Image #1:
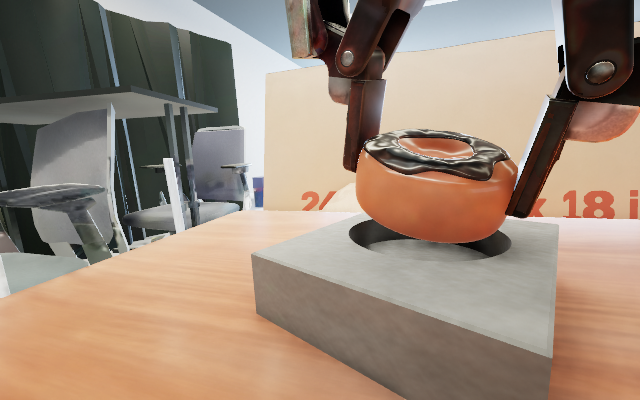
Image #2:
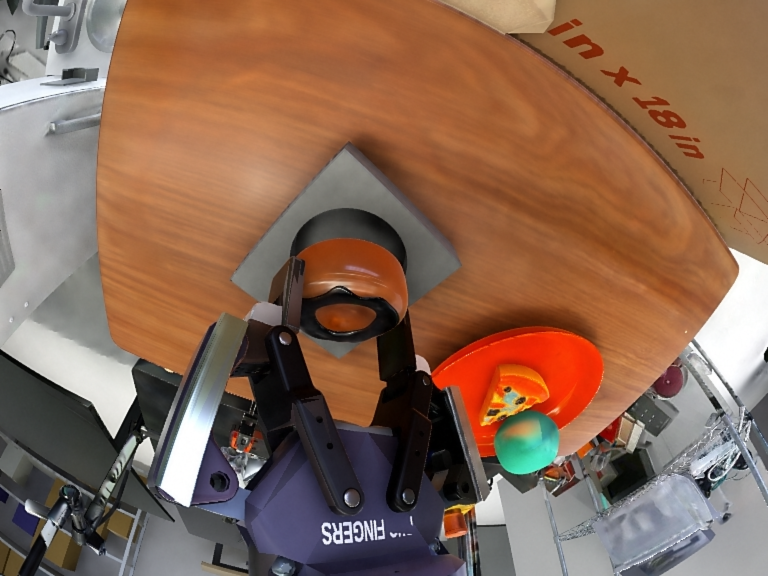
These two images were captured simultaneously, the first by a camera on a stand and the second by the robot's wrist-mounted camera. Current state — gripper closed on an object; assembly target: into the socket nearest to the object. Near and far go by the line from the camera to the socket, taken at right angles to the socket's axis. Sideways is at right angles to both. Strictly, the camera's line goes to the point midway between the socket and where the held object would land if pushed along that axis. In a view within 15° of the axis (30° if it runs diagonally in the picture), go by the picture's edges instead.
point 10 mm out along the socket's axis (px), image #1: (422, 210)
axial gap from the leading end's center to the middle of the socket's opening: 13.1 mm
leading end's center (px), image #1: (423, 203)
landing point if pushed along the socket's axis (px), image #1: (422, 232)
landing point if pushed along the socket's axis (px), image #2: (348, 264)
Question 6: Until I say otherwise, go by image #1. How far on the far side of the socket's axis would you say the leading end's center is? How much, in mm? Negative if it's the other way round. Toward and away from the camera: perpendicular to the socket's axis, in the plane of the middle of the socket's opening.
0.1
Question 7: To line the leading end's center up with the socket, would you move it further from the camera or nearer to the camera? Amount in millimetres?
nearer, 0.1 mm
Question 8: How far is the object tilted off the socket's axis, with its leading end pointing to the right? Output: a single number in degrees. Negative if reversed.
-10
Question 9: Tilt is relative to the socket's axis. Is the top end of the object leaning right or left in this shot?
Right.
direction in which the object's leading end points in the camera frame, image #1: [-0.03, 0.87, 0.49]
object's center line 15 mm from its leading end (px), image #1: (430, 171)
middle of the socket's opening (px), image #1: (422, 232)
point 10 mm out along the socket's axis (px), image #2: (346, 273)
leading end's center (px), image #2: (346, 276)
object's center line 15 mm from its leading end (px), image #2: (345, 300)
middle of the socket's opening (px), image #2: (347, 264)
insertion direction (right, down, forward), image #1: [0.05, 0.98, 0.17]
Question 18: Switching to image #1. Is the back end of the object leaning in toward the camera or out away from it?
toward
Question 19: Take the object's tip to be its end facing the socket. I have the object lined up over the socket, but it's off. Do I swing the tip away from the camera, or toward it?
Toward the camera.
